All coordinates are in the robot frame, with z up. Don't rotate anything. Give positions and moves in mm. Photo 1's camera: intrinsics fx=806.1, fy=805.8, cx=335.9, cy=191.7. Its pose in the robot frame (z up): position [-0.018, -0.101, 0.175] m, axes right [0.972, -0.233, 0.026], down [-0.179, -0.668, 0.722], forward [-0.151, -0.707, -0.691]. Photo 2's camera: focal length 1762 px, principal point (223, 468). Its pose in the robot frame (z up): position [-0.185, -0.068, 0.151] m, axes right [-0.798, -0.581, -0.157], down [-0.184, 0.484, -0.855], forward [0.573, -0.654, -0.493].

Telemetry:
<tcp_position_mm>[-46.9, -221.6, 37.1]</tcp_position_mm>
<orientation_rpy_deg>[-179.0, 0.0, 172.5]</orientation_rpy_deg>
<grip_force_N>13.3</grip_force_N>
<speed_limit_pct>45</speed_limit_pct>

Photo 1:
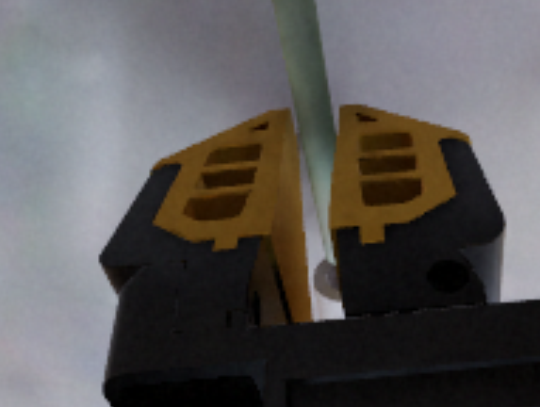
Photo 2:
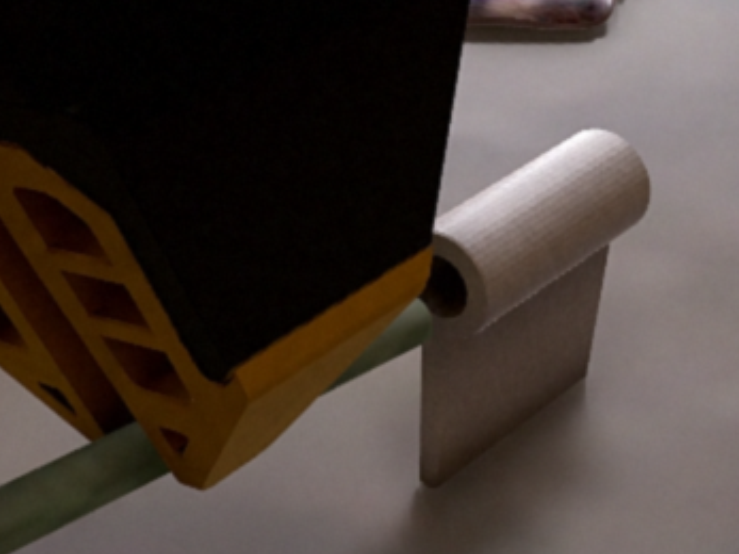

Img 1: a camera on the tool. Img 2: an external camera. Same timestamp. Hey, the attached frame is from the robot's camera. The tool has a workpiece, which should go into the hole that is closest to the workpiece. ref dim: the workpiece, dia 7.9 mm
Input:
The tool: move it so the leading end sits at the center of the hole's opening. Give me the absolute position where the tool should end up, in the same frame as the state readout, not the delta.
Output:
[-47.3, -229.5, 39.0]
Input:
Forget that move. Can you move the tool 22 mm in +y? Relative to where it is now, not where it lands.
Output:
[0.0, 22.0, 0.0]
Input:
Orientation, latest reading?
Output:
[-179.0, 0.0, 172.5]
